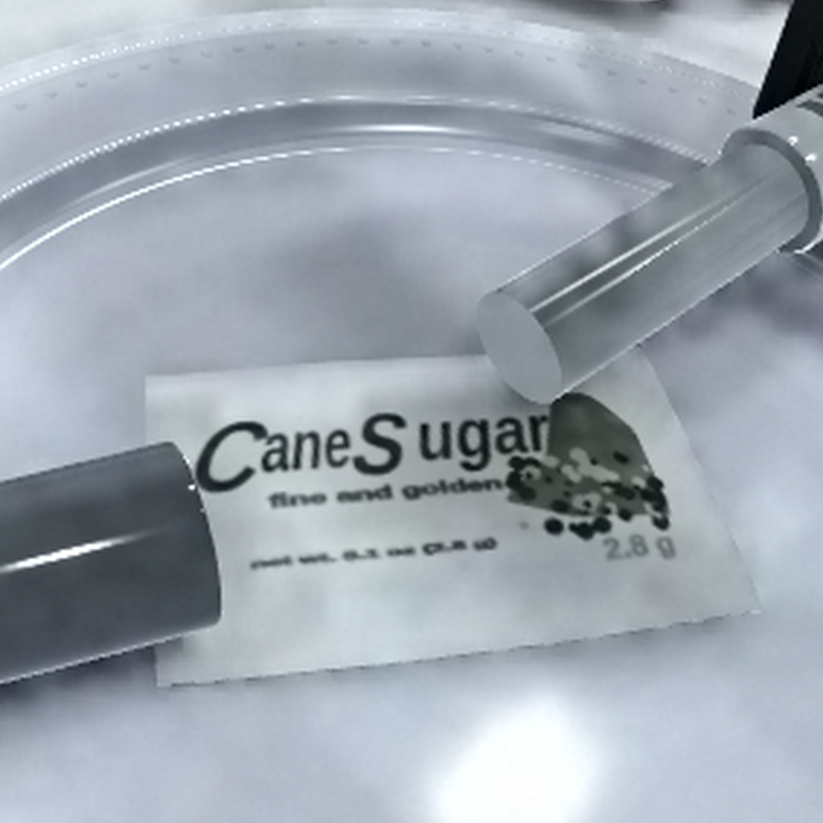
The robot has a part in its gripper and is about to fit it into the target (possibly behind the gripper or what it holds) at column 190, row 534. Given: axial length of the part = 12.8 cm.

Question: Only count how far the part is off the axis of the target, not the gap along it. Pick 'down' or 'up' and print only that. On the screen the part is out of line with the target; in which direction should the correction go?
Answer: down
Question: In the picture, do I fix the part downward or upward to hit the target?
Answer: Fix it downward in the picture.
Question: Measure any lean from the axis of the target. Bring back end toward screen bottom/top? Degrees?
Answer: Toward screen bottom, 18°
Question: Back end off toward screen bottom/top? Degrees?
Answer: Toward screen top, 18°
